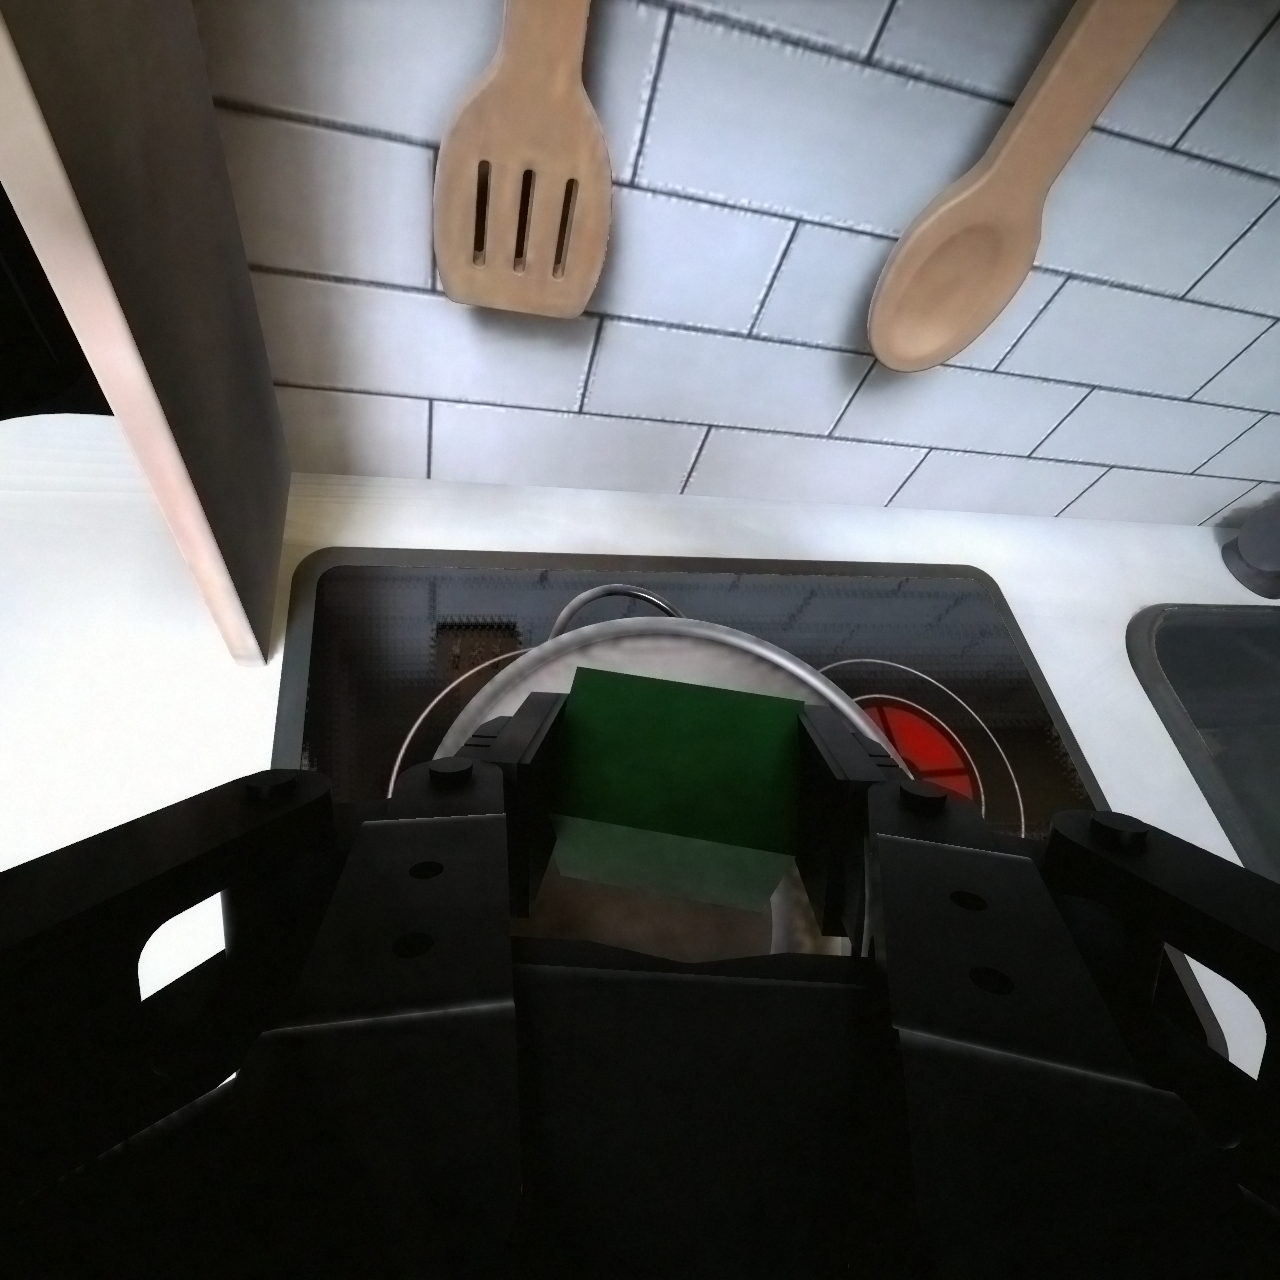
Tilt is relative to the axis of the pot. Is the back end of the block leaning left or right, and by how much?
Left, 15°

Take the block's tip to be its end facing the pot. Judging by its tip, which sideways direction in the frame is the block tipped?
Right

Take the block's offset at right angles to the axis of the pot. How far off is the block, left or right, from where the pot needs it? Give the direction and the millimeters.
10 mm left

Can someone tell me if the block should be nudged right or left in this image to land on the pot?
It should be nudged right.

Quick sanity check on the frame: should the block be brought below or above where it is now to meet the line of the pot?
Below

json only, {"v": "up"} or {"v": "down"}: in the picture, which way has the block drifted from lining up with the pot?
{"v": "up"}

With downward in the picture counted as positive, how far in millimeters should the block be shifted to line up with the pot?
+2 mm

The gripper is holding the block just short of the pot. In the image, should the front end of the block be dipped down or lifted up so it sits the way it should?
up

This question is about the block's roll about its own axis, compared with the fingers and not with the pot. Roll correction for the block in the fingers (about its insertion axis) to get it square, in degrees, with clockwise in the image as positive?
-7°
